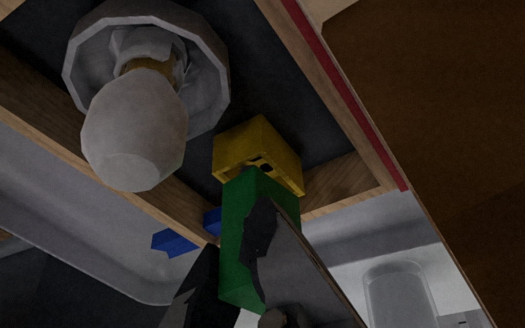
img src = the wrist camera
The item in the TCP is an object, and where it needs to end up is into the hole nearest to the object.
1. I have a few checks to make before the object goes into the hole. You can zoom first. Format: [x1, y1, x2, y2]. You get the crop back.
[150, 48, 430, 328]
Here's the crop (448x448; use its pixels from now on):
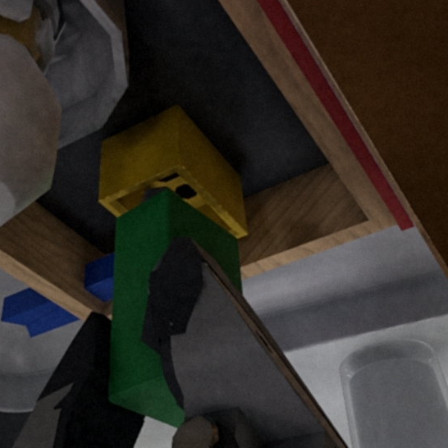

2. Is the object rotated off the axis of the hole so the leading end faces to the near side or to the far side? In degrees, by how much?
0°

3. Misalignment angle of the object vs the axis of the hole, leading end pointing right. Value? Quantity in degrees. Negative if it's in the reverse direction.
+1

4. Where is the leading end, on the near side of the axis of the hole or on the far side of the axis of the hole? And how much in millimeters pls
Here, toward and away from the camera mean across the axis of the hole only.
9.7 mm to the near side

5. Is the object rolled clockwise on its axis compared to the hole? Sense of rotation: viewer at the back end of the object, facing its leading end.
No

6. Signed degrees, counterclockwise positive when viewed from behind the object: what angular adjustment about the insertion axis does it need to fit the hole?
-9
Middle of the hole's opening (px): (176, 218)
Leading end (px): (173, 206)
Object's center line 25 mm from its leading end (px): (176, 285)
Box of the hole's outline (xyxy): [110, 172, 237, 258]
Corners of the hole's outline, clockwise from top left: (110, 203), (178, 172), (237, 233), (174, 258)
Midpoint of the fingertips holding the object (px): (173, 311)
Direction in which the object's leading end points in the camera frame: [-0.03, -0.77, 0.64]
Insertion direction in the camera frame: [-0.04, -0.76, 0.65]
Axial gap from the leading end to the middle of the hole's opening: 3.1 mm
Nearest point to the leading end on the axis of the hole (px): (176, 227)
